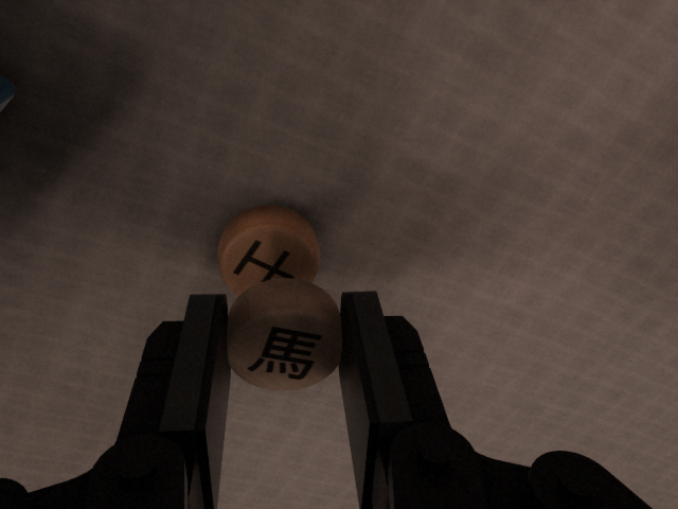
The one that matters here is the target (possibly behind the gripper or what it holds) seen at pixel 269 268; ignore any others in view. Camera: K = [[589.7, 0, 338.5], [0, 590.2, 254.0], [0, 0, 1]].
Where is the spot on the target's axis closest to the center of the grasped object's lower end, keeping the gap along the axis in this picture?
(270, 321)

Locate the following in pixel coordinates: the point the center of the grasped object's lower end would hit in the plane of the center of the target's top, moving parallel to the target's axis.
(281, 265)

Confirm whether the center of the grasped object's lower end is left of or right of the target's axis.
right

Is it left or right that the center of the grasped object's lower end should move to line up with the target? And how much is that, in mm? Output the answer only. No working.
3.1 mm left

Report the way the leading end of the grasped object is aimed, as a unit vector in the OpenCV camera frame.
[-0.09, -0.61, 0.79]

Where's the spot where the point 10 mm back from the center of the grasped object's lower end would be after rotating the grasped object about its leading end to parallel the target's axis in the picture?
(286, 351)

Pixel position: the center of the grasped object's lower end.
(284, 318)

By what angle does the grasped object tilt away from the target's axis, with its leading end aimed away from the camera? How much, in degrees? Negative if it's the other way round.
-1

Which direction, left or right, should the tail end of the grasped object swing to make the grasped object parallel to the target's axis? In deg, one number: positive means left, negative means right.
-1

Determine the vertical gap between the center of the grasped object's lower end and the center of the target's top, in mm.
19.3

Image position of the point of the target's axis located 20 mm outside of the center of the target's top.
(270, 323)

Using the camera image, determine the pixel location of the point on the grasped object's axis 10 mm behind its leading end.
(285, 352)
